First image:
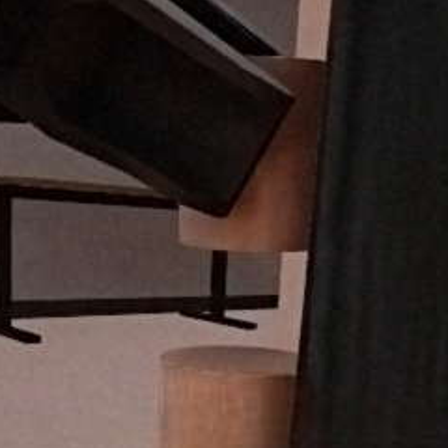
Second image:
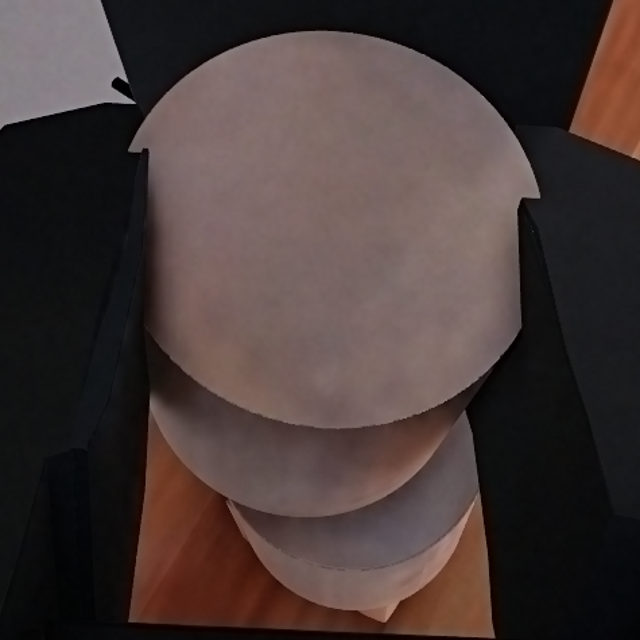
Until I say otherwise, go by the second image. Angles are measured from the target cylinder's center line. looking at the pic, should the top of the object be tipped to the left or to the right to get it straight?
left

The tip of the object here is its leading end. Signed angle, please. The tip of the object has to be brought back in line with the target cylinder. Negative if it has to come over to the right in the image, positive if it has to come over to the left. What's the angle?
-6°

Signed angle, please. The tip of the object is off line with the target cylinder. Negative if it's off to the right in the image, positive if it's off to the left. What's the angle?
6°

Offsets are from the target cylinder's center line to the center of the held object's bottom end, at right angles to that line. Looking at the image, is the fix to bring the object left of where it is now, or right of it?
The fix is to bring it right.

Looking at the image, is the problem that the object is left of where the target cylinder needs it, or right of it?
It's left of it.

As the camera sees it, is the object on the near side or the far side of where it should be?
the far side

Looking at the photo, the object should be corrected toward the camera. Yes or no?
Yes

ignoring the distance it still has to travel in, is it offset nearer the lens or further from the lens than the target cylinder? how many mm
further from the lens, 1.2 mm

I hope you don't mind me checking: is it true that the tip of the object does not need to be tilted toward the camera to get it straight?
No

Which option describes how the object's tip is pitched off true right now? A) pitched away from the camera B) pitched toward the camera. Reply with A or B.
A

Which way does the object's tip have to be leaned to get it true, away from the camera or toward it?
Toward
